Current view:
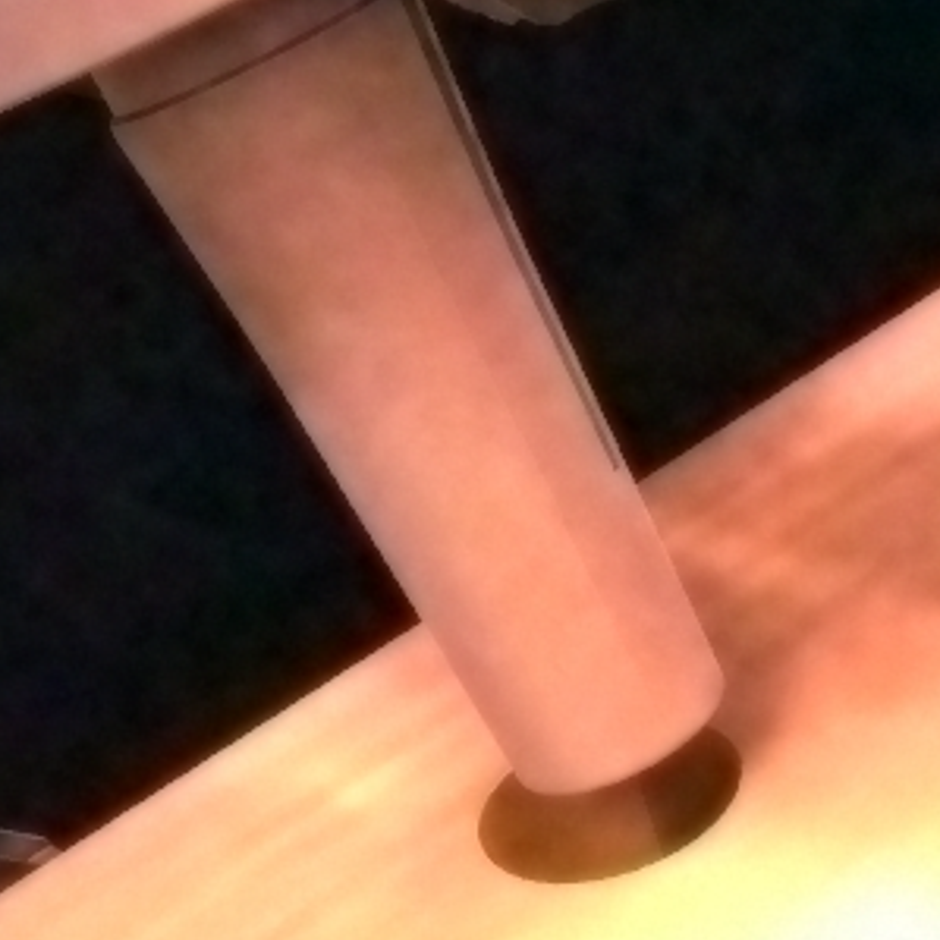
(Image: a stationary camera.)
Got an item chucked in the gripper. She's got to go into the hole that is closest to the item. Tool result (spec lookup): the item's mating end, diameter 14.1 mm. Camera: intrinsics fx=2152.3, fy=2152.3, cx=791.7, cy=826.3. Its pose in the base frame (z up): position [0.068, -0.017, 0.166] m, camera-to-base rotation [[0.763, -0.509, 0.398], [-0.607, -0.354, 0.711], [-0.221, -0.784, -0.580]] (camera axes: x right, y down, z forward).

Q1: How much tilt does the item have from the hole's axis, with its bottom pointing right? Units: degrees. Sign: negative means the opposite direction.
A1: 9

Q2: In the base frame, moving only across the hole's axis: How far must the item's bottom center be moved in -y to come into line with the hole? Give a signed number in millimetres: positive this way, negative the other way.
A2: 0

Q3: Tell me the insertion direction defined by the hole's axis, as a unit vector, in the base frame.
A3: [0.00, 0.00, -1.00]

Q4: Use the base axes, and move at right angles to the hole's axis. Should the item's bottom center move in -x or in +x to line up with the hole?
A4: -x

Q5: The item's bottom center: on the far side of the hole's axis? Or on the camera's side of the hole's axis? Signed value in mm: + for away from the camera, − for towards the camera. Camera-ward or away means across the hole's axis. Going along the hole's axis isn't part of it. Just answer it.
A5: 1

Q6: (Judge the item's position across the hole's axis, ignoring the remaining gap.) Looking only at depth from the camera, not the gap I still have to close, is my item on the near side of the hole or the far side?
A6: It's on the far side.

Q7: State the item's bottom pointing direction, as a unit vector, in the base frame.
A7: [0.09, -0.19, -0.98]

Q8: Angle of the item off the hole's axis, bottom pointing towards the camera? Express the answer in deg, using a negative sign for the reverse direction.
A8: 8

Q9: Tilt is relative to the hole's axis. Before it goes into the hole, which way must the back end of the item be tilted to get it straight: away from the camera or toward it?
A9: The back end must be tilted 8° toward the camera.

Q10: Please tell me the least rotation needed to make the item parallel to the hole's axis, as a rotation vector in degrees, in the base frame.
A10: [11, 5, 0]
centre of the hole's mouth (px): [608, 796]
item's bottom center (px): [623, 730]
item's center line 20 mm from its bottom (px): [467, 438]
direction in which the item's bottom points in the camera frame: [0.40, 0.79, 0.47]
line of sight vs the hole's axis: 57 degrees
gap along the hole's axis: 3 mm
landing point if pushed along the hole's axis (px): [637, 774]
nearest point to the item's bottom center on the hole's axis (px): [593, 751]
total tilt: 12 degrees
